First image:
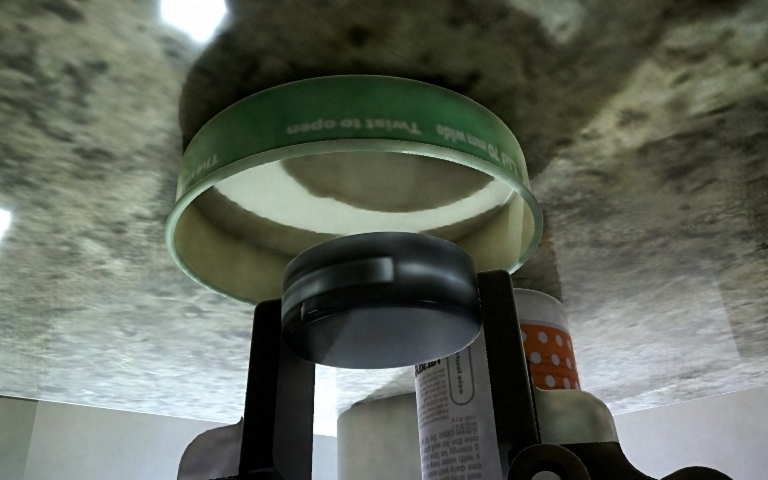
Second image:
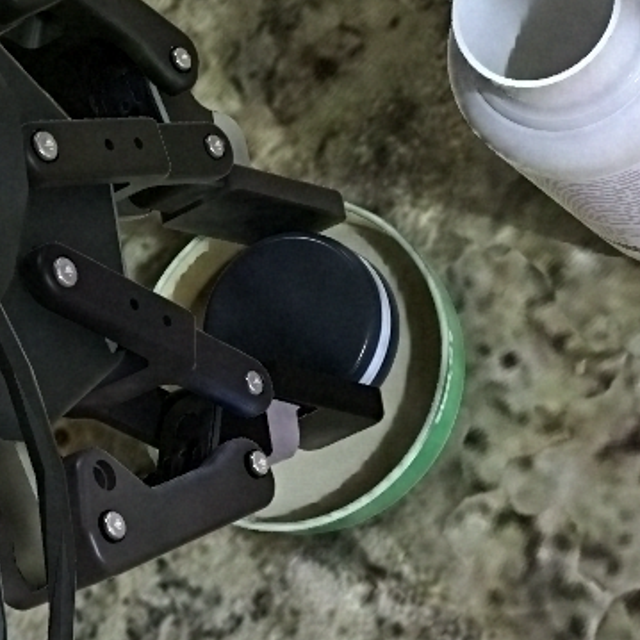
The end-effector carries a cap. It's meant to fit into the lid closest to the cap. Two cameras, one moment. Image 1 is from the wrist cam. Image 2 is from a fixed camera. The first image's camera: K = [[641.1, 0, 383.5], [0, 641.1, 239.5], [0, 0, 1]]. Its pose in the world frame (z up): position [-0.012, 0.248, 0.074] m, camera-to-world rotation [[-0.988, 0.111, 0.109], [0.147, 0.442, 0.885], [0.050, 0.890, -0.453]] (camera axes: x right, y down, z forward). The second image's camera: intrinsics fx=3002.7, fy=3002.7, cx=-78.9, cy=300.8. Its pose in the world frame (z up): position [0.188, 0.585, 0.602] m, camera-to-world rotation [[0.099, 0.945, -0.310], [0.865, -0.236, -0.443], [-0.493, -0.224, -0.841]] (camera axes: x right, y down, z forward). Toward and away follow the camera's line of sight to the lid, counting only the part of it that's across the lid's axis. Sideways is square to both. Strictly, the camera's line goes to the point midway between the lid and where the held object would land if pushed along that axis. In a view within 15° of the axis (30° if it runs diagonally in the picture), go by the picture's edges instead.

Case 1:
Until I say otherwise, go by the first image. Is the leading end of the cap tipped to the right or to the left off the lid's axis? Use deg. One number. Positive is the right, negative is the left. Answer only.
-1
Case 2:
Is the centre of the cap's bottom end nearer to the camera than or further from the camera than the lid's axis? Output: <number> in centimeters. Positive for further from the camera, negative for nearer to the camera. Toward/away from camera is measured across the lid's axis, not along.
0.74
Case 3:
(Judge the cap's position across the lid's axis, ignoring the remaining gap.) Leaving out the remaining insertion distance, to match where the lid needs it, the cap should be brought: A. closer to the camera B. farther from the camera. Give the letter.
A
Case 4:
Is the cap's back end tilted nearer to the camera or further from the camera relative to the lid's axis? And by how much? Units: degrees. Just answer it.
1 degree nearer
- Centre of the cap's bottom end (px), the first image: x=378, y=276
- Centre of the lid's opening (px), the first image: x=357, y=253
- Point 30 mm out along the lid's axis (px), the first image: x=362, y=403
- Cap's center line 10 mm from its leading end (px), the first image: x=381, y=321
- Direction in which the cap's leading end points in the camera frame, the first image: [-0.06, -0.88, 0.47]
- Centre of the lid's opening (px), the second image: x=284, y=361
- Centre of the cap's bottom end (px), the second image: x=312, y=336
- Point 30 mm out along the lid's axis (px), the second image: x=227, y=330
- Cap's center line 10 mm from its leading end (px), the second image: x=293, y=326
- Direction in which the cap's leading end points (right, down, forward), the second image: [0.51, 0.23, 0.83]
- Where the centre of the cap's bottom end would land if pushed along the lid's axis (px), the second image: x=316, y=338
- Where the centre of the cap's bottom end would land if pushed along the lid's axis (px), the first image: x=378, y=267
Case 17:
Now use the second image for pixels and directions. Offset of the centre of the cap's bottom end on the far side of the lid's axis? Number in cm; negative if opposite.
-0.41
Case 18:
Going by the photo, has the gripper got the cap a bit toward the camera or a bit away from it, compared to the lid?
A bit toward the camera, 4.1 mm.
